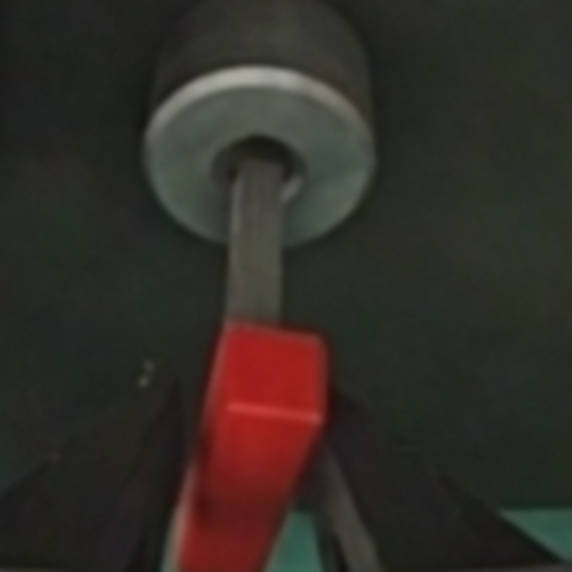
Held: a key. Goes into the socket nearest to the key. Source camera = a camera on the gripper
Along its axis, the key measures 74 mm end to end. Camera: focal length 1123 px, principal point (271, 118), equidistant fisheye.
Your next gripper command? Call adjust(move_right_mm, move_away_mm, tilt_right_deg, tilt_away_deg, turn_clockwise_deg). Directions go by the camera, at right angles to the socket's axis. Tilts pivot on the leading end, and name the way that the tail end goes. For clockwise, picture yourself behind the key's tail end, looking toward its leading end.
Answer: adjust(-0.2, -0.2, 0, 1, 0)
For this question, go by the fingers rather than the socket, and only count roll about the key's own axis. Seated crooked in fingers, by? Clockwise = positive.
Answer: +11°
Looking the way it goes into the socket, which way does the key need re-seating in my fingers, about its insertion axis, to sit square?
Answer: Counterclockwise
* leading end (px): (259, 175)
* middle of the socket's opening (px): (258, 171)
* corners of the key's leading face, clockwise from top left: (241, 155), (284, 162), (276, 194), (234, 187)
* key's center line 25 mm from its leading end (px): (254, 269)
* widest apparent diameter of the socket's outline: 88 px
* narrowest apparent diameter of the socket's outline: 67 px
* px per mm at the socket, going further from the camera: 4.1
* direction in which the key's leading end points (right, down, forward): [0.02, -0.60, 0.80]
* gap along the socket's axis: 1 mm
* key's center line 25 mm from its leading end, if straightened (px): (254, 270)
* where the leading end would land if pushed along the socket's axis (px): (259, 171)
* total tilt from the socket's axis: 1 degree
